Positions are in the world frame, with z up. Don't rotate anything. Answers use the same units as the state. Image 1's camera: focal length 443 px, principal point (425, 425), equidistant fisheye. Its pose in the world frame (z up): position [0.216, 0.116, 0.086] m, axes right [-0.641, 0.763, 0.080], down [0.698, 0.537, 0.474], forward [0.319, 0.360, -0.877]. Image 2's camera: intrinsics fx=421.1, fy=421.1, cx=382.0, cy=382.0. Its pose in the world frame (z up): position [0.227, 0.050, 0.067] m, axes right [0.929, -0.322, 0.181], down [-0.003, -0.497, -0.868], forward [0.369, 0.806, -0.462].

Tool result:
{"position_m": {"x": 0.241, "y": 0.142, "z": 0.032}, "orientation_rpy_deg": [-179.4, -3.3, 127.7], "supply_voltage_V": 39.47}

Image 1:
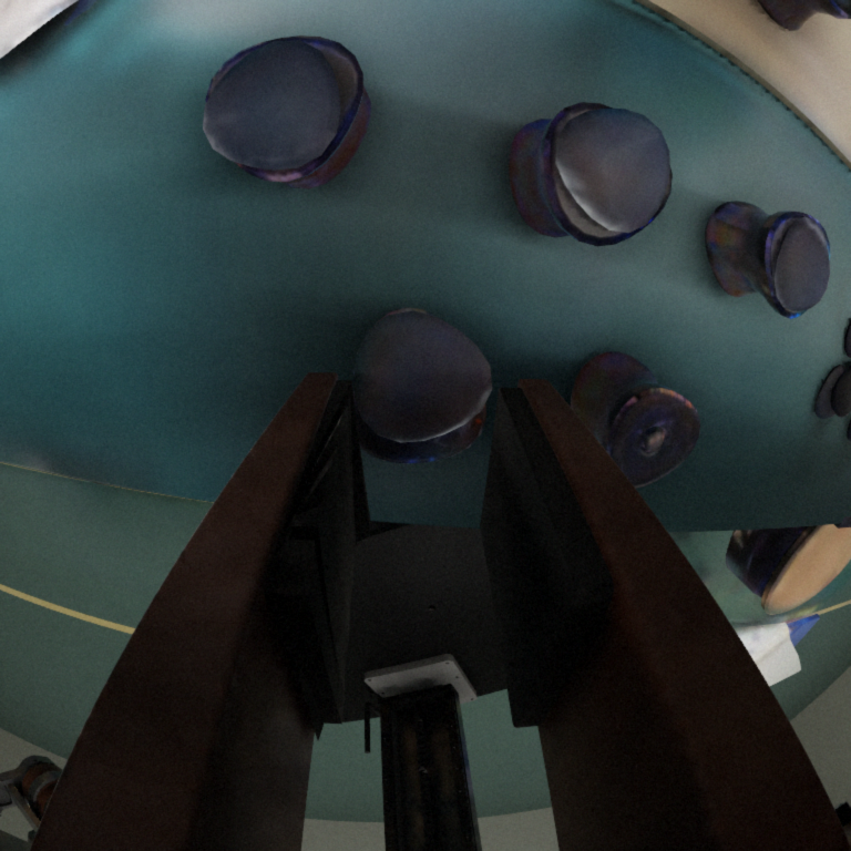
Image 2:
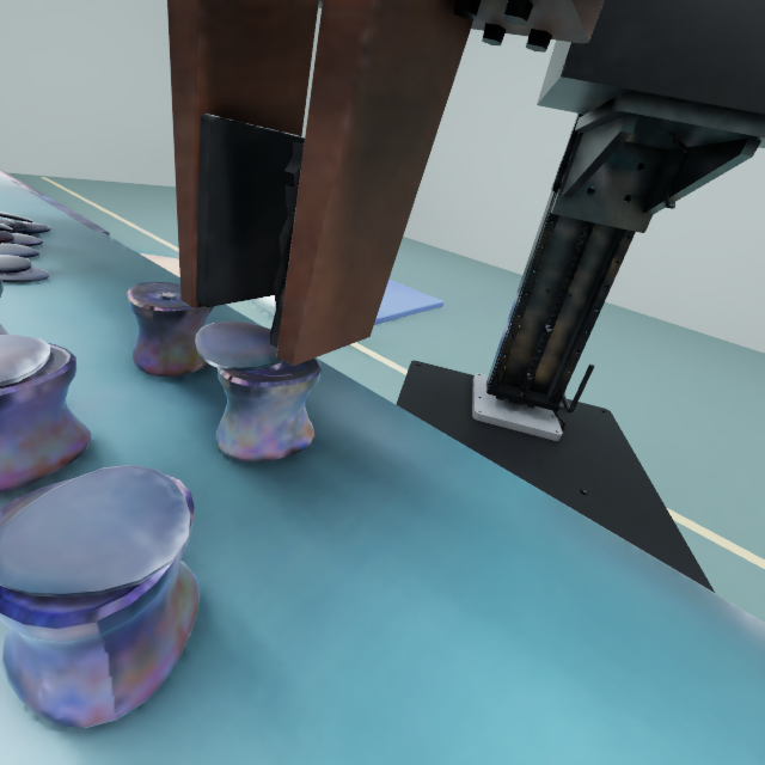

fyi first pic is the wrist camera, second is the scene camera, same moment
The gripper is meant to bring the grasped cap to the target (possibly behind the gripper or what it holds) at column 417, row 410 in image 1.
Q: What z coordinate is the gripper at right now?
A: 0.032

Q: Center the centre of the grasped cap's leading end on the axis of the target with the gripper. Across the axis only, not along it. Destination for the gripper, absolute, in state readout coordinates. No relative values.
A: {"x": 0.247, "y": 0.147, "z": 0.032}
